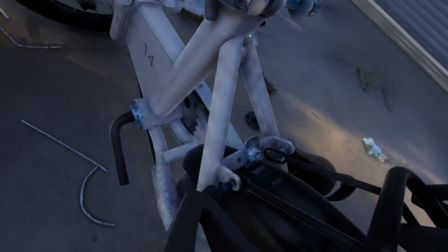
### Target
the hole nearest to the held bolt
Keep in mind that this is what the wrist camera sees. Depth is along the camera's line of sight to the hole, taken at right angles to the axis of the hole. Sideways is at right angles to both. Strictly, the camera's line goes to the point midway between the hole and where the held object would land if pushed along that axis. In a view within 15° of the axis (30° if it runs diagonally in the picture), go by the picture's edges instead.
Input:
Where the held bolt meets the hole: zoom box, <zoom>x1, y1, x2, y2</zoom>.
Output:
<zoom>170, 140, 270, 240</zoom>
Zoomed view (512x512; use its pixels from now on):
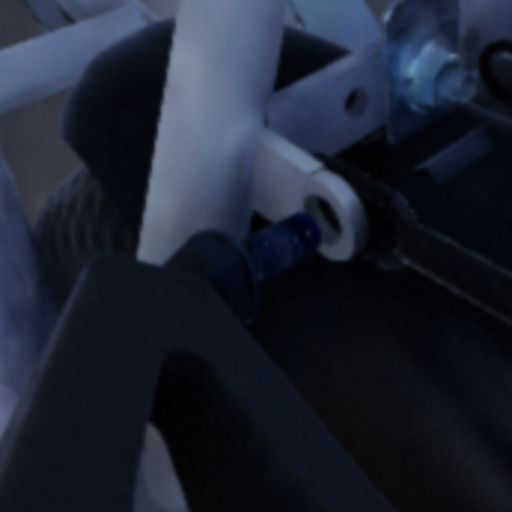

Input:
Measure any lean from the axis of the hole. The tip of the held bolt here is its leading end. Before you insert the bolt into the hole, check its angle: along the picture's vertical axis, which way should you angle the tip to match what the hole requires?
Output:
Up

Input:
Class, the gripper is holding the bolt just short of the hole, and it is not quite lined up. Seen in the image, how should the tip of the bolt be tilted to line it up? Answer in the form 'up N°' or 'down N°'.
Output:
up 3°

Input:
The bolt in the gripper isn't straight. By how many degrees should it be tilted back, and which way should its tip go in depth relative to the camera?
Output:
17°, tip toward the camera

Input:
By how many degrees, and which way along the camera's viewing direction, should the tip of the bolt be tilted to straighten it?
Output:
17° toward the camera

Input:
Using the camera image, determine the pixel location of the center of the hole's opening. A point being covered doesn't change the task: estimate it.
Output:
(322, 219)

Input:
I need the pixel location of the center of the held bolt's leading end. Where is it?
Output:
(303, 232)

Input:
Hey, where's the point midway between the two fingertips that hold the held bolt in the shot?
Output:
(143, 276)

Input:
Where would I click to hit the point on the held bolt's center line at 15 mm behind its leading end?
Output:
(232, 271)

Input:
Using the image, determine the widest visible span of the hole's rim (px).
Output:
55 px

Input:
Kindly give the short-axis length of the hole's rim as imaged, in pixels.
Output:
29 px

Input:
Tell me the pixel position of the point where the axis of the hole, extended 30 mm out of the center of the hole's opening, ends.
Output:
(142, 339)

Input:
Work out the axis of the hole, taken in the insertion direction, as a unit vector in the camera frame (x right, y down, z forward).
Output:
[0.73, -0.28, 0.62]

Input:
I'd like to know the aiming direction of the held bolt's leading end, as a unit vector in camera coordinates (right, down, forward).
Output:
[0.60, -0.07, 0.80]

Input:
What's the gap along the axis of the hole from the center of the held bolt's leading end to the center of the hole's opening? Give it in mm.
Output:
3 mm

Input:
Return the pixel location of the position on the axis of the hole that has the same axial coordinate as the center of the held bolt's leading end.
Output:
(304, 231)

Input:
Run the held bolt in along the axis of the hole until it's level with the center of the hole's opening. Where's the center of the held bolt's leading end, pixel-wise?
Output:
(322, 220)

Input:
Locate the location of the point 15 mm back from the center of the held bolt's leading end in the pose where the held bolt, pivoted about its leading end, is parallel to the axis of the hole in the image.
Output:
(217, 289)

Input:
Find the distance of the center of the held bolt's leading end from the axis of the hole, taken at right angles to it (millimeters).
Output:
0 mm
